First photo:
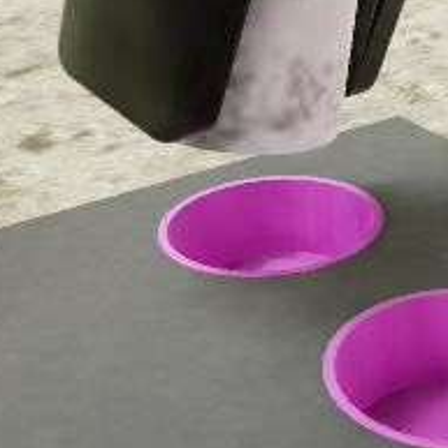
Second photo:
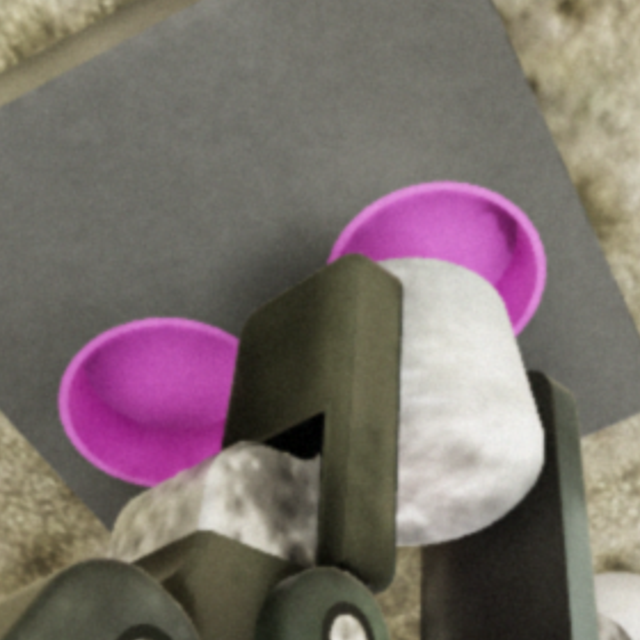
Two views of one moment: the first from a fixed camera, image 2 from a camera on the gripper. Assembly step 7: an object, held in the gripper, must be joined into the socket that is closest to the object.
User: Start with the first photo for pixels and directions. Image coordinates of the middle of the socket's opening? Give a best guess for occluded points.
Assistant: (271, 221)
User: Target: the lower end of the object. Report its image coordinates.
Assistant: (232, 114)
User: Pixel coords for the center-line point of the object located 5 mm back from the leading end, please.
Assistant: (235, 77)
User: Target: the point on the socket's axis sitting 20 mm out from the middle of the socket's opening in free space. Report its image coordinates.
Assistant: (258, 92)
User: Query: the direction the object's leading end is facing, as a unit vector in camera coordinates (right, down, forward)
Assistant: [-0.14, 0.88, 0.46]
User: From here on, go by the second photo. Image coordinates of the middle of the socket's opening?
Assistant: (435, 282)
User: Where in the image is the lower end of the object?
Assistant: (400, 340)
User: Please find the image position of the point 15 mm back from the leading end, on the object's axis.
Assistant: (416, 432)
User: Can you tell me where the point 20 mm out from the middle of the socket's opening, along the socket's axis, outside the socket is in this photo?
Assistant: (458, 361)
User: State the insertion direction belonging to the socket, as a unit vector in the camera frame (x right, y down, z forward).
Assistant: [-0.10, -0.48, 0.87]
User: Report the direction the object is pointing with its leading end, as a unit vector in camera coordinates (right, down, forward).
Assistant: [-0.11, -0.63, 0.77]
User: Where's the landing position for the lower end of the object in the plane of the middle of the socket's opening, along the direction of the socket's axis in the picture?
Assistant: (384, 262)
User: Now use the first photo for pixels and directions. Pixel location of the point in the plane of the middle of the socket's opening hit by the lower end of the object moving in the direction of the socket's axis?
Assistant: (246, 247)
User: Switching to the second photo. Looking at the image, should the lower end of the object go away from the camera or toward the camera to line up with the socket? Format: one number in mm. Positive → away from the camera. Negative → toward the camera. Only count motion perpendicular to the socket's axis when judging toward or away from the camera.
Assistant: +5.5
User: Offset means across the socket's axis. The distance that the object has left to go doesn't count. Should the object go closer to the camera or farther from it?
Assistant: Farther
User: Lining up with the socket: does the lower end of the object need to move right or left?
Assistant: right
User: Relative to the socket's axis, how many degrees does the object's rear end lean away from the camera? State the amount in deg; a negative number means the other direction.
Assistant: +11
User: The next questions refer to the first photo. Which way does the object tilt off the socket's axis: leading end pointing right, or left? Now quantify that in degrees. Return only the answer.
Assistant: 11° left
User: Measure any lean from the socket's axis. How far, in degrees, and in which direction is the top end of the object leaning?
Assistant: 11° to the right
